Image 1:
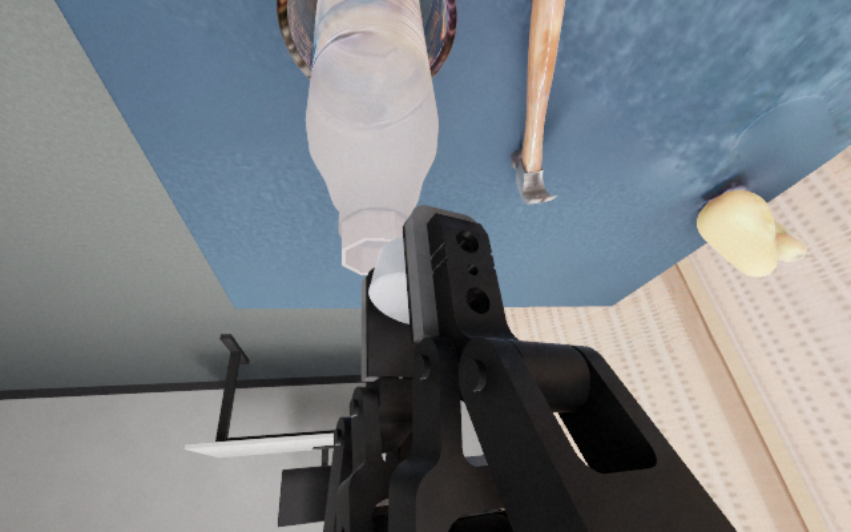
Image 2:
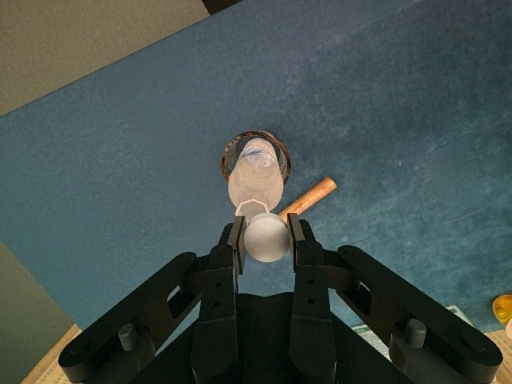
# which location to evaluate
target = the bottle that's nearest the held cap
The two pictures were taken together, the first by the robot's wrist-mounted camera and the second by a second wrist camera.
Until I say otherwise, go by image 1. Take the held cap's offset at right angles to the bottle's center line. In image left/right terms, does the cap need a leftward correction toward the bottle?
Yes
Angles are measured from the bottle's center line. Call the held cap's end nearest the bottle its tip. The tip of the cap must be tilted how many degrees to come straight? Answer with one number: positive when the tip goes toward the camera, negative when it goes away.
+6°
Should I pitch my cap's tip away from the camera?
No.
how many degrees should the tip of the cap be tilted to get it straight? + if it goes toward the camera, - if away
+6°
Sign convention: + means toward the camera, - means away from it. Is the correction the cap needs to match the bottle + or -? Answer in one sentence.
The correction is -.
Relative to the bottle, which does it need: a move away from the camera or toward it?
away
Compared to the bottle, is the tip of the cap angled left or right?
Right.
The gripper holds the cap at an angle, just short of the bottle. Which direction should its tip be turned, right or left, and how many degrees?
Left, 14 degrees
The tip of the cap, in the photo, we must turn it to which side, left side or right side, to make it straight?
left
